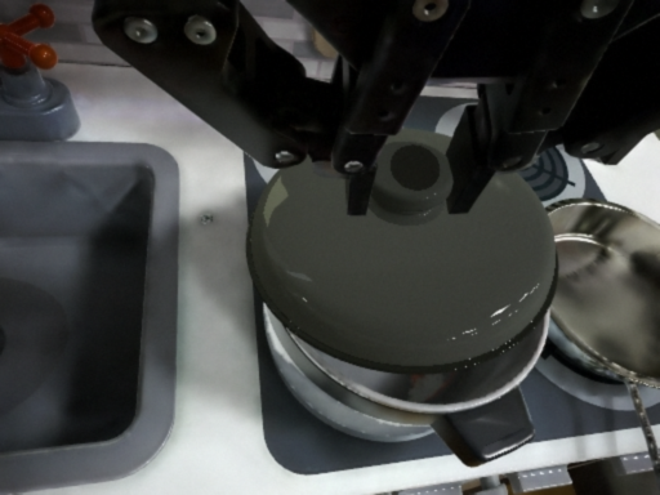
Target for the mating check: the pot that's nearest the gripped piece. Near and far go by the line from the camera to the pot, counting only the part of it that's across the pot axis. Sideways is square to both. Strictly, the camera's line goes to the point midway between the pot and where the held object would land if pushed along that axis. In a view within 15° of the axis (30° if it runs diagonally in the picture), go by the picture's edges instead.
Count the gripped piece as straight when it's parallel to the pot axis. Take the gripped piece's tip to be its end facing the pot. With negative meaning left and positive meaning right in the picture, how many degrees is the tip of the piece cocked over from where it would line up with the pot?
13°
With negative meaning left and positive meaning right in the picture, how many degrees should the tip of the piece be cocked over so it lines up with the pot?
-13°
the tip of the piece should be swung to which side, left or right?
left
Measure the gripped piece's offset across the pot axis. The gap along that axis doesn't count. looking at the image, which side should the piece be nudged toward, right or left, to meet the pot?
right
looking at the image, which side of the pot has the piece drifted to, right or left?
left
